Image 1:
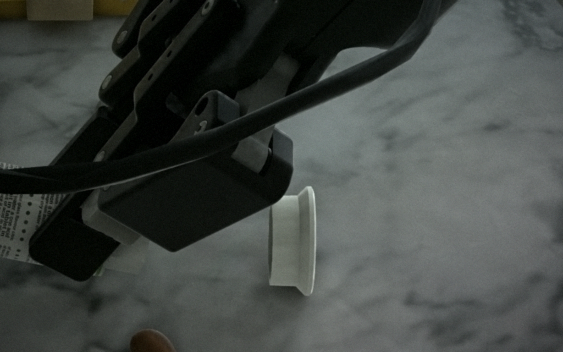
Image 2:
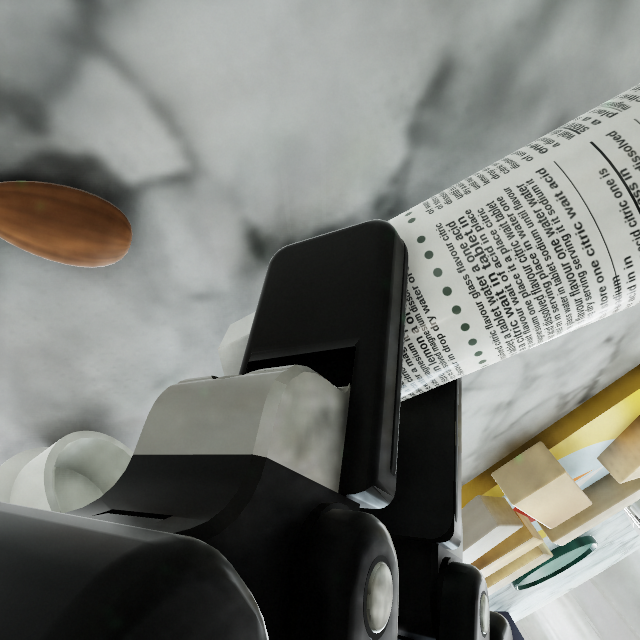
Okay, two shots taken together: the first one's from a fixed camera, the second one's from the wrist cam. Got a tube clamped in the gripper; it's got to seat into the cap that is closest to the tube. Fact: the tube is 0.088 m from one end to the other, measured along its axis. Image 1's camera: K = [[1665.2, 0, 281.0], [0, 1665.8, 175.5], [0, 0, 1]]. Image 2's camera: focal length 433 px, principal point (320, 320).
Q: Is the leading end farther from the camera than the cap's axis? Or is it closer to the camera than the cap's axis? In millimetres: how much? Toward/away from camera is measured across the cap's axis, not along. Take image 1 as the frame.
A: Closer, 1.5 mm

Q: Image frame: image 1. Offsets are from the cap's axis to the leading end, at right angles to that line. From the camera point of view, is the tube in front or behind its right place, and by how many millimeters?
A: In front, 1.5 mm

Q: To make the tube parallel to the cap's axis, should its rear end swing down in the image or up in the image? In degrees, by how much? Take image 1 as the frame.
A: Down, 11 degrees

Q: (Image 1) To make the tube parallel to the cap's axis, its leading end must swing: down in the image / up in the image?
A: Up

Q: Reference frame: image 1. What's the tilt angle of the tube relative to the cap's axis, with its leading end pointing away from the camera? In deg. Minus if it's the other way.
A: 9

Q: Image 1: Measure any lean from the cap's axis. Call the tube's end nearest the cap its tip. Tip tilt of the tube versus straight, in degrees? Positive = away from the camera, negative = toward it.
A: +9°
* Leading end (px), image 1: (145, 237)
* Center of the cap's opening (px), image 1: (270, 240)
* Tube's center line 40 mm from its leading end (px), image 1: (21, 212)
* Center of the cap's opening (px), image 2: (108, 490)
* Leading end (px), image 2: (257, 380)
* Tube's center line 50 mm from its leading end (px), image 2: (512, 258)
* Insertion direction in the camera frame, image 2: [-0.80, 0.60, 0.11]
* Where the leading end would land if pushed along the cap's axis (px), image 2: (104, 494)
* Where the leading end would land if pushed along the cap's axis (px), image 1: (270, 239)

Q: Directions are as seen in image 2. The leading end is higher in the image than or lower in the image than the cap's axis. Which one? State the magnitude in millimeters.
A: Lower, 0.2 mm
